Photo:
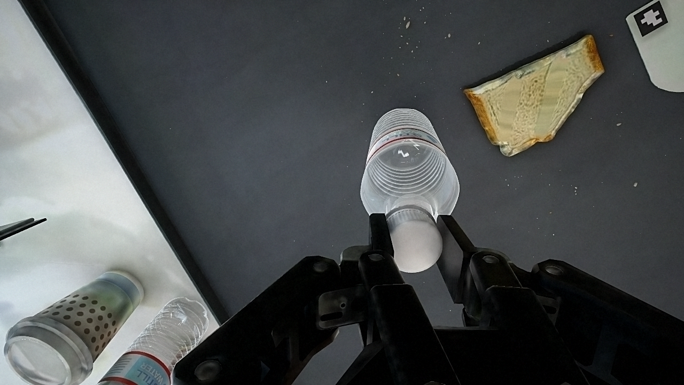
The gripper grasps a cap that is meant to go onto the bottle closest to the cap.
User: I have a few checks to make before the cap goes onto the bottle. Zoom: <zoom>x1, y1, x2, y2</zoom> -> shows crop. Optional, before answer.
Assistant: <zoom>330, 160, 460, 290</zoom>
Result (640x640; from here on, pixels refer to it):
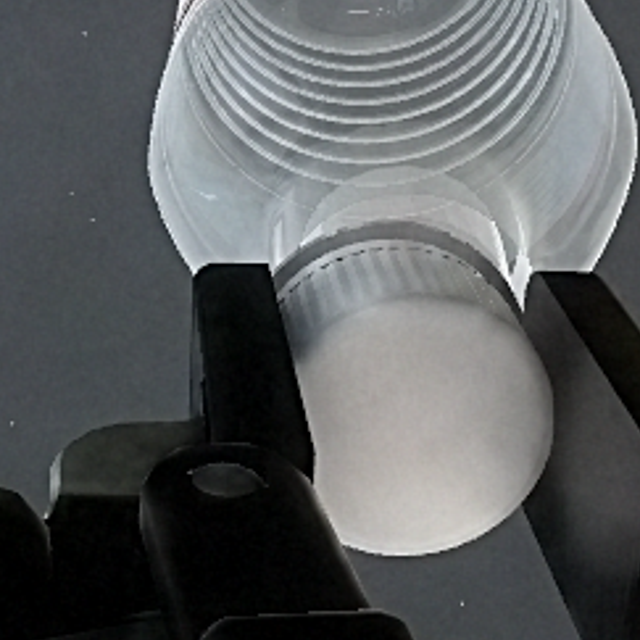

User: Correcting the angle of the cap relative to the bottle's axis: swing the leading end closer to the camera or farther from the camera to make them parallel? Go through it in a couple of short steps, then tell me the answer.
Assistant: Leading end at (380, 353)
10 mm back along its center line: (398, 399)
If it were straight, that would be at (384, 405)
The difference has a component of 4.2 px closer to the camera
At about 9.83 px/mm, that's 4.2 / 9.83 = 0.4 mm
Its tail end leans asin(0.4 / 10) = 2° that way, so its leading end points farther from the camera
Answer: Closer

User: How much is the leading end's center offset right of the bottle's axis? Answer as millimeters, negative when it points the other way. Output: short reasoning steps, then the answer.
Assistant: Leading end at (380, 353), bottle at (406, 312)
Gap along the axis ≈ 17.4 mm
Pushed straight on, it lands at (373, 275)
Its miss has a component of 28.6 px left
Scale that way ≈ 9.76 px/mm
Offset = 28.6 / 9.76 = 2.9 mm
Answer: -2.9

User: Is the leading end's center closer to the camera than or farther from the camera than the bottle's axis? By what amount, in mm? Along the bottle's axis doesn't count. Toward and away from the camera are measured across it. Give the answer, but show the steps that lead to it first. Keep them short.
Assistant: Leading end at (380, 353), bottle at (406, 312)
Gap along the axis ≈ 17.4 mm
Pushed straight on, it lands at (373, 275)
Its miss has a component of 39.9 px closer to the camera
Scale that way ≈ 8.68 px/mm
Offset = 39.9 / 8.68 = 4.6 mm
Answer: 4.6 mm closer

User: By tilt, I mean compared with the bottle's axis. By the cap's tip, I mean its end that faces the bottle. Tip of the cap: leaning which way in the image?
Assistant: Left
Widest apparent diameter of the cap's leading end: 290 px
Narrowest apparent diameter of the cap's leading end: 260 px
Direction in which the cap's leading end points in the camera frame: [0.00, -0.31, 0.95]
